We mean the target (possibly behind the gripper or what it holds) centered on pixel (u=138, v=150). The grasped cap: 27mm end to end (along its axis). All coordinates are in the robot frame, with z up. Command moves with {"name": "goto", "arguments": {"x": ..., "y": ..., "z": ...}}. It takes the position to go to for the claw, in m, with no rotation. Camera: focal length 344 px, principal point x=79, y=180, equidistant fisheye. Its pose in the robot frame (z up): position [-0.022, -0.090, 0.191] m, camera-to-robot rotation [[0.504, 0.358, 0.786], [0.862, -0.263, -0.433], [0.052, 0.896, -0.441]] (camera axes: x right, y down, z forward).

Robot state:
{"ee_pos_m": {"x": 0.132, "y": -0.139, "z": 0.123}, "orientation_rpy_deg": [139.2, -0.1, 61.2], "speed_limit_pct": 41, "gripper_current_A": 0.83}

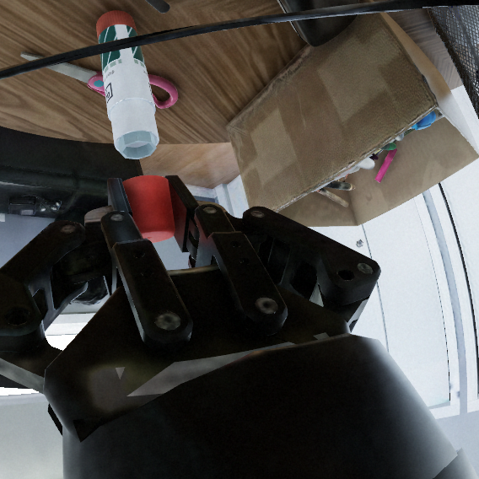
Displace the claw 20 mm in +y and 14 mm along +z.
{"name": "goto", "arguments": {"x": 0.132, "y": -0.119, "z": 0.137}}

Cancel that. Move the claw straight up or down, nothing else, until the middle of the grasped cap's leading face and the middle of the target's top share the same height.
{"name": "goto", "arguments": {"x": 0.132, "y": -0.139, "z": 0.105}}

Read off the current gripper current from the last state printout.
0.83 A
